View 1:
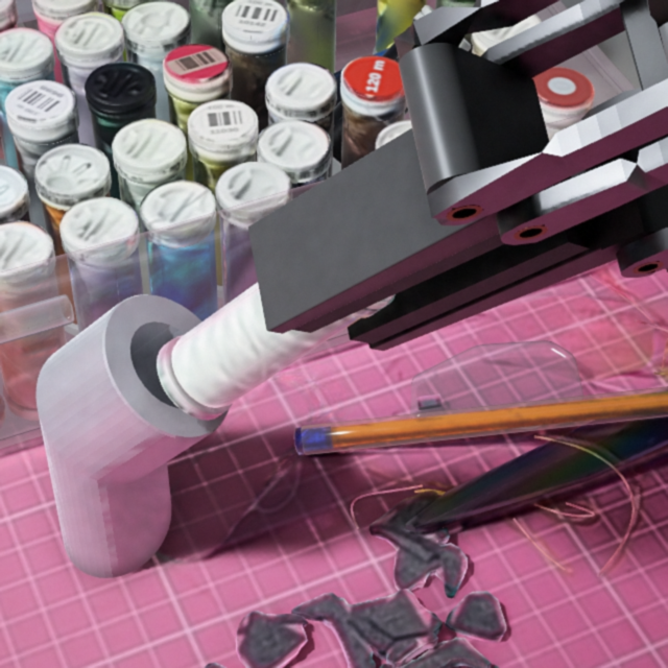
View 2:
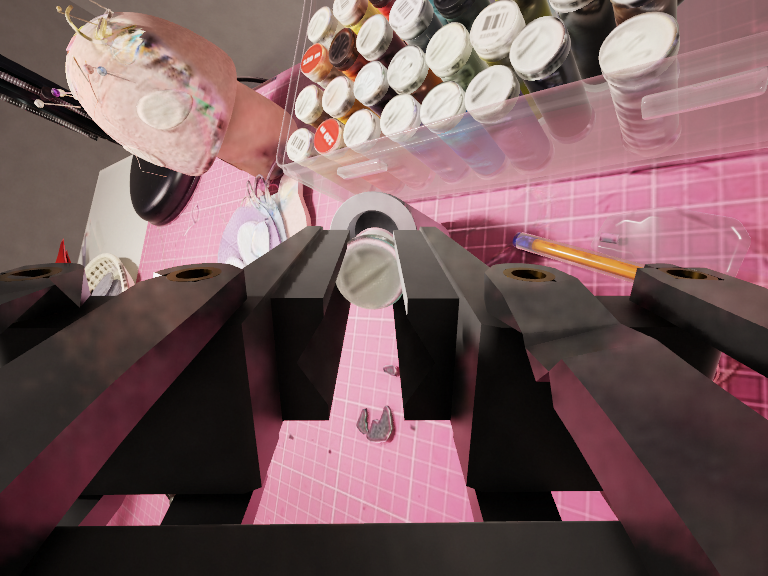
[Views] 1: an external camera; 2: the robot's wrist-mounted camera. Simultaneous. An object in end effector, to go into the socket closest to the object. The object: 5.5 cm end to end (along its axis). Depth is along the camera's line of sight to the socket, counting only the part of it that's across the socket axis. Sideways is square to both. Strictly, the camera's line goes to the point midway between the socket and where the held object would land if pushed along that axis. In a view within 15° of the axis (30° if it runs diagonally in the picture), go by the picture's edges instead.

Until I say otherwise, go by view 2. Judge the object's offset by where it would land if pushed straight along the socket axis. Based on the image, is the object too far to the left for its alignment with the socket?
No

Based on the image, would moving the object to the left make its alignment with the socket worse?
No

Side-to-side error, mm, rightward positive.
1.5 mm

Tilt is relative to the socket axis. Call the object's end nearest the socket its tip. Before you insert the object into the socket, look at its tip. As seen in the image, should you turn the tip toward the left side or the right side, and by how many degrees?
The right side, 3 degrees

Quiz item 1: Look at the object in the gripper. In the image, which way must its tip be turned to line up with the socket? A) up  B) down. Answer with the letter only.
A

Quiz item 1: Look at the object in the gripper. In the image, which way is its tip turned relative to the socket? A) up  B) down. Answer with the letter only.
B

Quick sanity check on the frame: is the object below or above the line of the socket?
Below

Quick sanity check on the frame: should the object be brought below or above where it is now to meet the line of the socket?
Above

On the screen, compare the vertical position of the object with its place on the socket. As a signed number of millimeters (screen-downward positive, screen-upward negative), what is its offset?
+5.7 mm
